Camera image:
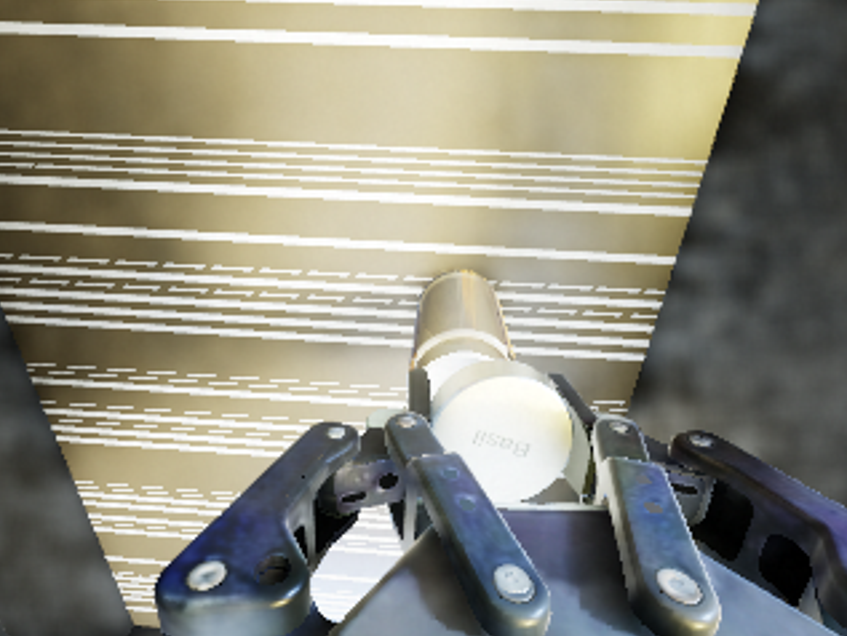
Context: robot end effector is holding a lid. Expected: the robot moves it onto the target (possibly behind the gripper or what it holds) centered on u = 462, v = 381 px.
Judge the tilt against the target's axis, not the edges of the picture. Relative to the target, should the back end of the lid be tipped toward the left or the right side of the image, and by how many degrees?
Toward the left side, 5 degrees
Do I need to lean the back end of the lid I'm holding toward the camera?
No.
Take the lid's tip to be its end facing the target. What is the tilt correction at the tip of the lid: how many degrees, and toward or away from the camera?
9° toward the camera
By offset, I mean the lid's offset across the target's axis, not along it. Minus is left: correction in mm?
-9 mm
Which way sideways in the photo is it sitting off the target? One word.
right
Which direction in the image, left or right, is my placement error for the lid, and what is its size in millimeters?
Right, 9 mm
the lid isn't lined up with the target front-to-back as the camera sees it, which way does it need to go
back, away from the camera
